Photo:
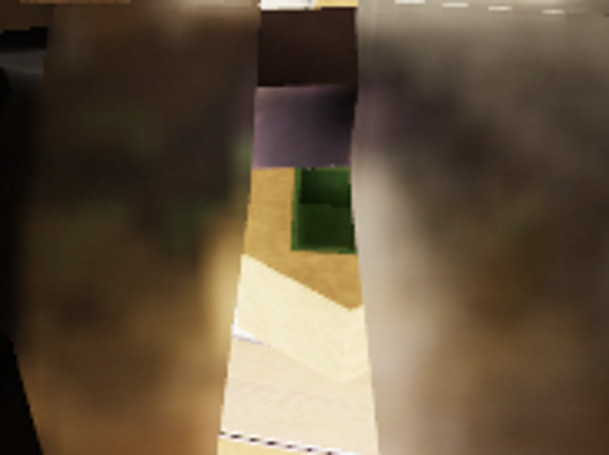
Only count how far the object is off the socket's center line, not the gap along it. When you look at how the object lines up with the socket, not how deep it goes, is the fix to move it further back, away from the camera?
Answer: Yes

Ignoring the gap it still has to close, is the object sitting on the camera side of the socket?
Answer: Yes

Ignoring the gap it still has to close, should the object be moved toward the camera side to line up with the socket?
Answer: No

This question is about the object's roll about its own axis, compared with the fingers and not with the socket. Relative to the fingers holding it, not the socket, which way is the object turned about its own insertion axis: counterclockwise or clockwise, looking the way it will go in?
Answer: Counterclockwise

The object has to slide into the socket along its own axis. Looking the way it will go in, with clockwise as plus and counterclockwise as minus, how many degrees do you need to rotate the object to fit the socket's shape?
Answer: +7°

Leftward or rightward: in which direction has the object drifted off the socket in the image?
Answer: Leftward

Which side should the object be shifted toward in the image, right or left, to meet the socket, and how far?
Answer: Right, 6.2 mm
